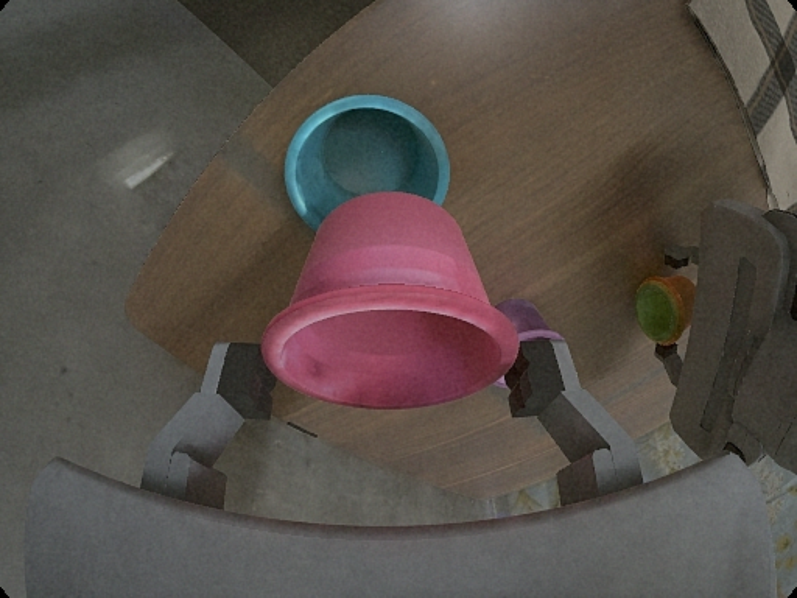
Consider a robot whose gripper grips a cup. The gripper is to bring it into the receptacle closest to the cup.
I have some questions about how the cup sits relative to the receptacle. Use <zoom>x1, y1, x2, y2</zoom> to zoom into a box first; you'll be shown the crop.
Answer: <zoom>110, 0, 600, 490</zoom>
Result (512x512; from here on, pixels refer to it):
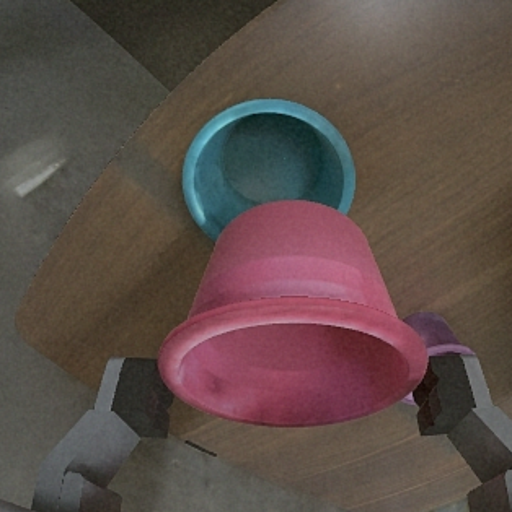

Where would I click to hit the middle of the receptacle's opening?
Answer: [267, 186]

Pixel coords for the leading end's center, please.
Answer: [291, 261]

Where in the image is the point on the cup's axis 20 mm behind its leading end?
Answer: [292, 308]

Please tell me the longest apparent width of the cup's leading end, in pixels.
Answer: 155

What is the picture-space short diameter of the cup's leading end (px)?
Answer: 109

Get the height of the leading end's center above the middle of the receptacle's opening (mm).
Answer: 42.3

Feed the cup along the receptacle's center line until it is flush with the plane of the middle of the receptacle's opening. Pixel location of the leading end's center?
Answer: [290, 210]

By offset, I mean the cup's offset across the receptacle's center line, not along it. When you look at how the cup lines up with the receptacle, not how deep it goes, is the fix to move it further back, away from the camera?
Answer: No

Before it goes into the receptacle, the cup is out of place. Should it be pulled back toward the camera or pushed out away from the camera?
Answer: Pulled back

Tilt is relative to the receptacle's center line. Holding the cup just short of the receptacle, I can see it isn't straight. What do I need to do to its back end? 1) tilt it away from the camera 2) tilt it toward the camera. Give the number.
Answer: 2

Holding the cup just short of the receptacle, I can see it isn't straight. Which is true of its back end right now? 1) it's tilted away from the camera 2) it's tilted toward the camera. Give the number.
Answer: 1
